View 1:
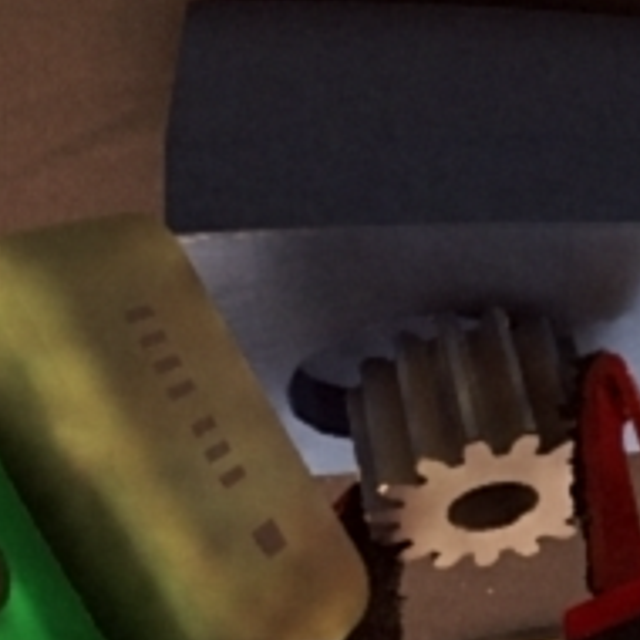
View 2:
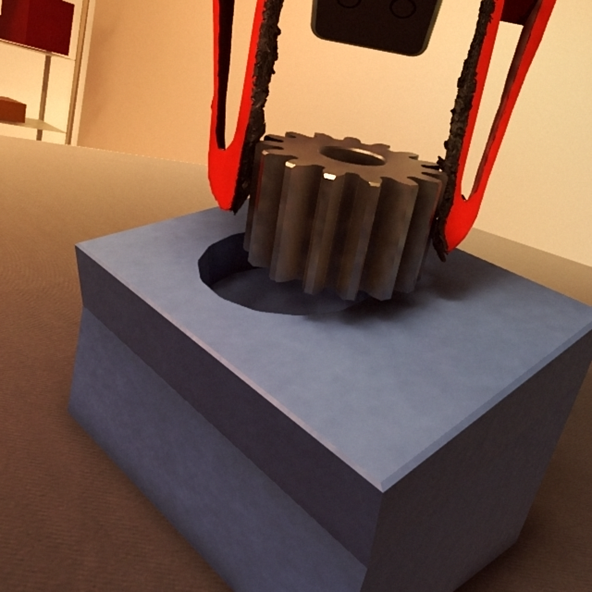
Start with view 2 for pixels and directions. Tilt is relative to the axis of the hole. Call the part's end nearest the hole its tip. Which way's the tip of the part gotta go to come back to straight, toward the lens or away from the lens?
Away

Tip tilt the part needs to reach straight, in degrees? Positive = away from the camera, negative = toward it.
+5°

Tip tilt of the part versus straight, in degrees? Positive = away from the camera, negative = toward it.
-5°

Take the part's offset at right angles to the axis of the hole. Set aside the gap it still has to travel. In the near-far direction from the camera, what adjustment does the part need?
Move it farther from the camera.

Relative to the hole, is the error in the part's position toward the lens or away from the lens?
Toward the lens

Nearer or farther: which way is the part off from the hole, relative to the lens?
Nearer

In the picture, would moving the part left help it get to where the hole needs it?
Yes

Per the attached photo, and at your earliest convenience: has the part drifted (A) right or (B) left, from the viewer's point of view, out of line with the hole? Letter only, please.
A

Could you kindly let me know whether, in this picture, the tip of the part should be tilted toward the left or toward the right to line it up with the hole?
The tip should be tilted toward the right.

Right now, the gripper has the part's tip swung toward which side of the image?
Left

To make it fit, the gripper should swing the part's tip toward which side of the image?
Right
